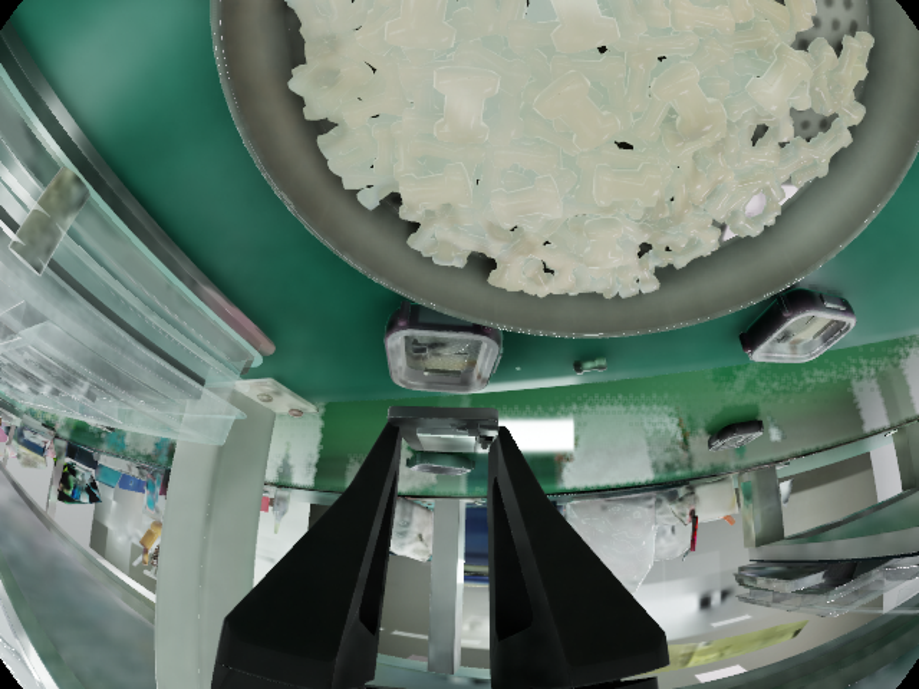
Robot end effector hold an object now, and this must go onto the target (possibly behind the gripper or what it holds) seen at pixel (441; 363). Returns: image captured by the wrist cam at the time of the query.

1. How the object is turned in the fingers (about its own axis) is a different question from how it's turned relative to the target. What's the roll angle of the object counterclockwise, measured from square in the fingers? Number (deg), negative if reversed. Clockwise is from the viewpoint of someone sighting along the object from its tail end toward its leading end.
10
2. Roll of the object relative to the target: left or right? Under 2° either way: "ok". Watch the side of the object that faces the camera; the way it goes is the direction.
left
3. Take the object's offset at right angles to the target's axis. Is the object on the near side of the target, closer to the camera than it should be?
Yes
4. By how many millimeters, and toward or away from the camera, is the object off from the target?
2.2 mm toward the camera.
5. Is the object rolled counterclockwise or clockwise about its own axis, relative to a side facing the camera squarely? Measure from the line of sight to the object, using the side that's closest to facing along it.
counterclockwise
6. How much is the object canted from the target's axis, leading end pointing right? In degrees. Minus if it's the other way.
1
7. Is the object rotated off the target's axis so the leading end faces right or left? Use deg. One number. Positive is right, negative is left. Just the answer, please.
1
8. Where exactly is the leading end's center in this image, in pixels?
[449, 427]
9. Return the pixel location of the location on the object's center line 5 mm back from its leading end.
[448, 443]
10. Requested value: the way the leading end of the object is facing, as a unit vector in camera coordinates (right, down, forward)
[0.05, -0.88, 0.48]
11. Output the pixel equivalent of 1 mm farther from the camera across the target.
1.4
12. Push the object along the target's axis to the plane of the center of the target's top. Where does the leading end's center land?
[452, 360]
